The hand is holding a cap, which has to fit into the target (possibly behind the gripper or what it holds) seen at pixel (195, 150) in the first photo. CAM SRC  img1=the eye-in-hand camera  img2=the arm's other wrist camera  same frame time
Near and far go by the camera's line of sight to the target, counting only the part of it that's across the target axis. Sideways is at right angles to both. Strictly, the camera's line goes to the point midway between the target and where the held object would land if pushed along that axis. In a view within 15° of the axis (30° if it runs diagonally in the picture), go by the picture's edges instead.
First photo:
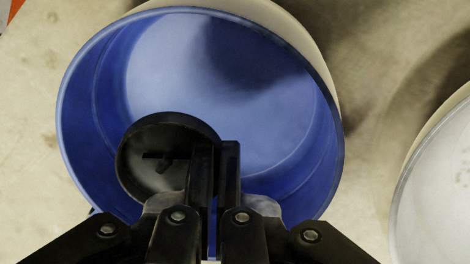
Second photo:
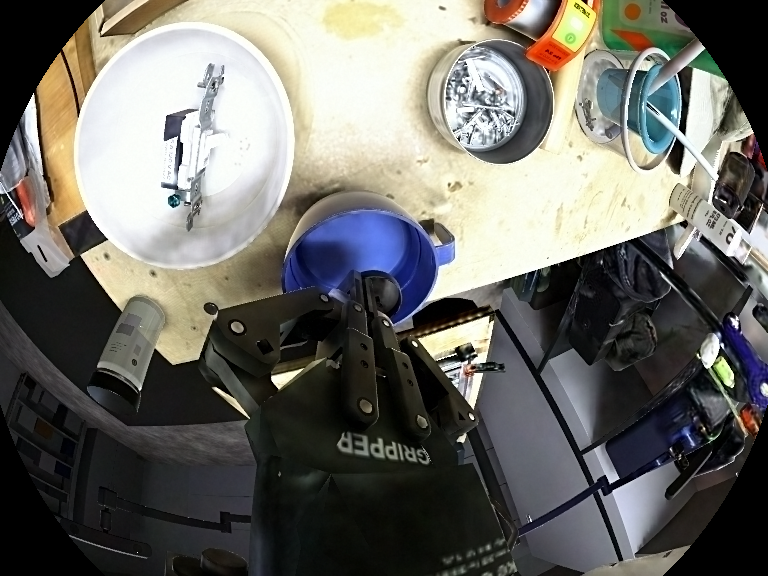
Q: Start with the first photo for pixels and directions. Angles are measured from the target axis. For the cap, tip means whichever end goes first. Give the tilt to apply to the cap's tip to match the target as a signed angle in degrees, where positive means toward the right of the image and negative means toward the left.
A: +8°
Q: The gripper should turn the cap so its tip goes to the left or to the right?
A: So the tip goes to the right.
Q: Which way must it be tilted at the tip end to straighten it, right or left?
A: right
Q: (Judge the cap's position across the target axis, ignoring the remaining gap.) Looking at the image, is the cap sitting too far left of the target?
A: Yes
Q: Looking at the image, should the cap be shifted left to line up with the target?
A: No
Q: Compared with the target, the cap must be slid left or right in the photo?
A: Right
